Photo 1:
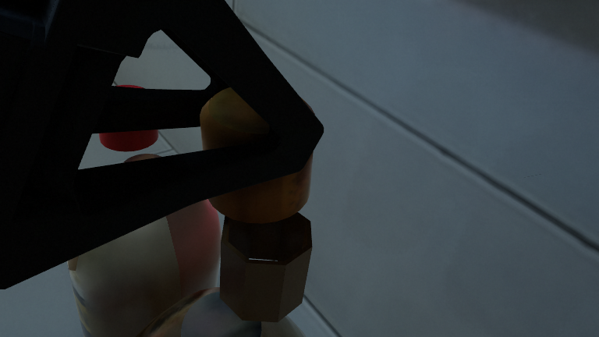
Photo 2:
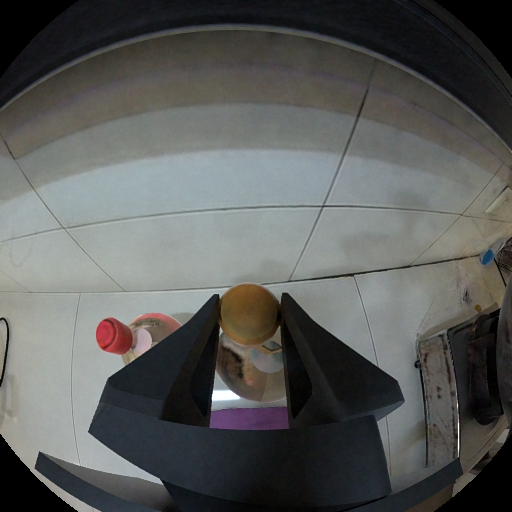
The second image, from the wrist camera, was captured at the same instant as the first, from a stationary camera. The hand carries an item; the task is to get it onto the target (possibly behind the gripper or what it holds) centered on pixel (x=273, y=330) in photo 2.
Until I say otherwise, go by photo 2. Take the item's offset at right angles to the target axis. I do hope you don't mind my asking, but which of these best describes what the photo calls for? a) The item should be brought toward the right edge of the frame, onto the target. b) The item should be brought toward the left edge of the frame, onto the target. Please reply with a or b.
a
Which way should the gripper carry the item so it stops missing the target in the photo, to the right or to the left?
It should carry it to the right.
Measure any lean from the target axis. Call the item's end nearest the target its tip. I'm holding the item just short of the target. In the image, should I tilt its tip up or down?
Down
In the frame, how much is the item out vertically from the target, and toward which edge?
4 mm, toward the top edge
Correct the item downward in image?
Yes
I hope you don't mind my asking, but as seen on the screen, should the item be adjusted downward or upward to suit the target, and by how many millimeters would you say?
Downward, 4 mm
